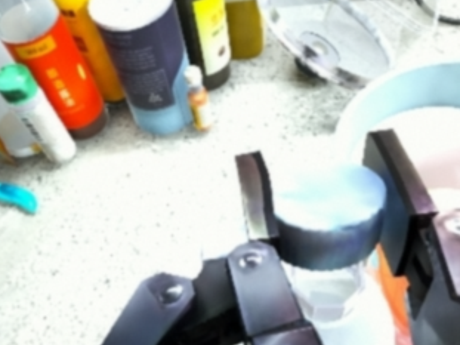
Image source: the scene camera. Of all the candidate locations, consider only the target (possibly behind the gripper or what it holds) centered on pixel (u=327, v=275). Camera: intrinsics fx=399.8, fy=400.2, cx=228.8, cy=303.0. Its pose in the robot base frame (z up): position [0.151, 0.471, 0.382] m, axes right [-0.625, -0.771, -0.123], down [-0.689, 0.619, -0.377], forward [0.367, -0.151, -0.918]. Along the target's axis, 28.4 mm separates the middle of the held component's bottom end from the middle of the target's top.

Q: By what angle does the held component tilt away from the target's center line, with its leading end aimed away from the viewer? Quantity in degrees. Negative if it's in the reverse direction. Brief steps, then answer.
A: If it were straight, the held component would be seen about 32° from end-on
It's seen about 50° from end-on
Its upper end leans 50 - 32 = 18° away from the viewer, so its leading end points toward the viewer
Answer: -18
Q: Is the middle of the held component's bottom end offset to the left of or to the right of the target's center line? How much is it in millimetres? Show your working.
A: Leading end at (321,232), target at (327,275)
Gap along the axis ≈ 28.4 mm
Pushed straight on, it lands at (314,275)
Its miss has a component of 13.0 px to the left
Scale that way ≈ 2.88 px/mm
Offset = 13.0 / 2.88 = 4.5 mm
Answer: Left, 4.5 mm
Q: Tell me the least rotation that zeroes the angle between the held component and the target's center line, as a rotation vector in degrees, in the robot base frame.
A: [-10, -15, 0]
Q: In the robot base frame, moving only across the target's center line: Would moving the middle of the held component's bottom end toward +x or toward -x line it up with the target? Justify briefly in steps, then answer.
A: Move to the right ≈ 4.5 mm, along [-0.81, -0.59, 0.00]
Move away from the viewer ≈ 1.1 mm, along [0.59, -0.81, 0.00]
x: 4.5 × -0.81 + 1.1 × 0.59 = -3.0 mm
Answer: -x
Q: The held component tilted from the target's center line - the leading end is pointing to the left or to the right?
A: Right
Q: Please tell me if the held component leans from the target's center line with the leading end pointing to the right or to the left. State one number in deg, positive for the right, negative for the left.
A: +6
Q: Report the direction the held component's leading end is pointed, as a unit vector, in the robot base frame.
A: [-0.25, 0.18, -0.95]
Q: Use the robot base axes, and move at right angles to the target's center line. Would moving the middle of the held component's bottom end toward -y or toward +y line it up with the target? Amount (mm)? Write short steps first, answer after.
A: Move to the right ≈ 4.5 mm, along [-0.81, -0.59, 0.00]
Move away from the viewer ≈ 1.1 mm, along [0.59, -0.81, 0.00]
y: 4.5 × -0.59 + 1.1 × -0.81 = -3.5 mm
Answer: -y, 3.5 mm
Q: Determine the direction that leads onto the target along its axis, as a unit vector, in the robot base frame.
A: [0.00, 0.00, -1.00]
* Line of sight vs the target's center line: 27 degrees
